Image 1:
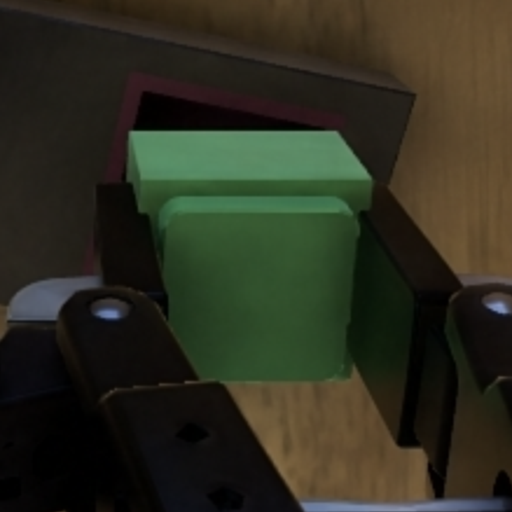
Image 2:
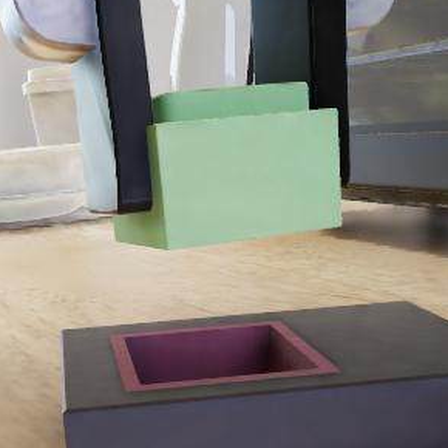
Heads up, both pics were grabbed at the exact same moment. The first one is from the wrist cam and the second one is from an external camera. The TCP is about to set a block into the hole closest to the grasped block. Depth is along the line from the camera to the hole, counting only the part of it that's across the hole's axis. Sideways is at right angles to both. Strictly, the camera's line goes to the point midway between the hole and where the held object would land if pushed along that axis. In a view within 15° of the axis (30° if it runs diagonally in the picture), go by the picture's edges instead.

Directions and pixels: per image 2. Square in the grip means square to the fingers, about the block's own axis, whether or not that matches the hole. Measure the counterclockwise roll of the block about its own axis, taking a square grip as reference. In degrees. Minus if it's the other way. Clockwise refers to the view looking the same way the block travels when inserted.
-1
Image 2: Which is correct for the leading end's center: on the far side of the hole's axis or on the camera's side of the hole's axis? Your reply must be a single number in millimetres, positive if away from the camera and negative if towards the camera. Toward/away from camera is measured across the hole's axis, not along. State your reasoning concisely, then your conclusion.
Image 2: leading end at (220, 235), hole at (212, 351)
Image 1: leading end at (226, 225), hole at (211, 196)
Let g be the gap along the axis, d the offset away from image 2's camera, and s the offset to the right in image 2
s ≈ 2.0 mm
In image 2 it looks 21.3 mm out along the axis: 0.96 g + 0.29 d = 21.3
In image 1 it looks 0.5 mm across the axis (right is positive): -0.72 d - 0.69 s = 0.5
Solving: g = 23.0 mm, d = -2.6 mm
Answer: -2.6
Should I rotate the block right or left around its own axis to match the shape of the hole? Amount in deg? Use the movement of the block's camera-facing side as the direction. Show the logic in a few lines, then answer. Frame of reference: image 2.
Across its leading end, its midline runs from (138, 246) to (296, 224)
Matched to the hole, that would run from (134, 244) to (303, 225)
So it's rolled about 11° right
Answer: left, 11°
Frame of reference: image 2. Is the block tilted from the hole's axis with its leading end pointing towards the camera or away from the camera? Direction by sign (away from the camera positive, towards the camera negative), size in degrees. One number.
-3
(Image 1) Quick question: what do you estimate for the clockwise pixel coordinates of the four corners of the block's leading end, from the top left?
(128, 129), (337, 130), (319, 315), (121, 316)
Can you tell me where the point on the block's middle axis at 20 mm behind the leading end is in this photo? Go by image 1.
(250, 285)
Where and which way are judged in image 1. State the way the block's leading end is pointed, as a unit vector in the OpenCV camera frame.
[-0.03, -0.33, 0.94]
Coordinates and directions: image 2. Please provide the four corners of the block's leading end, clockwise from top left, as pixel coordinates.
(114, 241), (259, 222), (343, 227), (167, 251)
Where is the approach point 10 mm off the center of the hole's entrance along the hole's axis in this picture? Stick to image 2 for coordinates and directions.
(211, 301)
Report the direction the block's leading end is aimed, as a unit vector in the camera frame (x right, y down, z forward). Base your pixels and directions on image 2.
[0.10, 0.96, 0.26]
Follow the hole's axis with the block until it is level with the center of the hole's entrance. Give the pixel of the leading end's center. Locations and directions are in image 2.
(223, 354)
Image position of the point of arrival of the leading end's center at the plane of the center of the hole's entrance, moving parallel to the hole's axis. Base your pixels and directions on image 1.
(208, 179)
